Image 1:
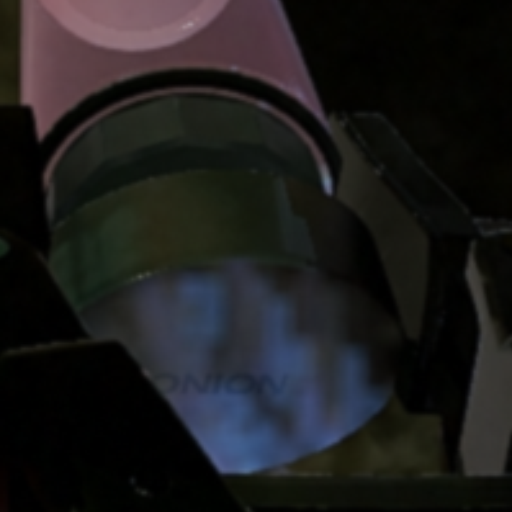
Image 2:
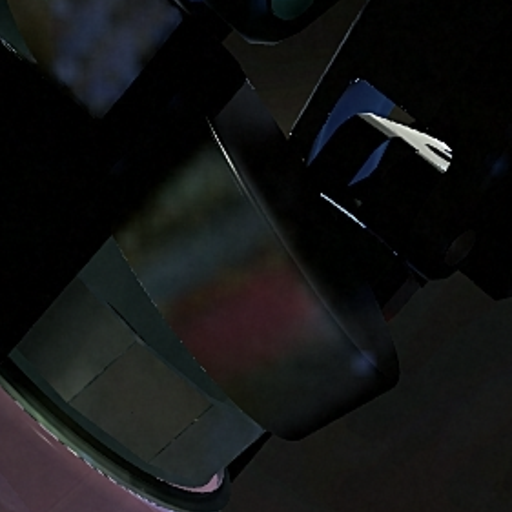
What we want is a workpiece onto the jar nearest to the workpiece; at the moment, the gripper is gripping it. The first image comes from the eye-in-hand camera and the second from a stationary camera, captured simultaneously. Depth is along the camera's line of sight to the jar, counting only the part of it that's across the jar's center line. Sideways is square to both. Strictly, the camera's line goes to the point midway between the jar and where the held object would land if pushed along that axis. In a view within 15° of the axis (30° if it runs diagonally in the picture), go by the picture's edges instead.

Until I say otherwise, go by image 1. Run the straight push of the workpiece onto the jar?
No. Tilt the workpiece's rear end 12 deg towards the camera, pivoting on its leading end. Then guide it straight on.
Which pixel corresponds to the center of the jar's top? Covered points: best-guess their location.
(192, 259)
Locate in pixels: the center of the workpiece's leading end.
(198, 289)
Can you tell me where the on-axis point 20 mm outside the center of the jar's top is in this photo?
(214, 377)
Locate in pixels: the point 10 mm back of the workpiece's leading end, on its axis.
(211, 360)
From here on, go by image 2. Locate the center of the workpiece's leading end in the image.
(194, 260)
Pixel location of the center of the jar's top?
(156, 294)
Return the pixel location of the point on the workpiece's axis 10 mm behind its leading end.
(275, 212)
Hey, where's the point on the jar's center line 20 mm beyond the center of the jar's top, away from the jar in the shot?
(296, 166)
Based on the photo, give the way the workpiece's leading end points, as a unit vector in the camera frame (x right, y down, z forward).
[-0.87, 0.48, 0.12]
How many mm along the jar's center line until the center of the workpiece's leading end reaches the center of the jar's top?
5 mm
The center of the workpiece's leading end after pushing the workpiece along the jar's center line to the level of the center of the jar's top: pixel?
(156, 295)
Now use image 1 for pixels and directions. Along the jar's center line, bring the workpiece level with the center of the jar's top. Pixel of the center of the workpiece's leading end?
(192, 260)
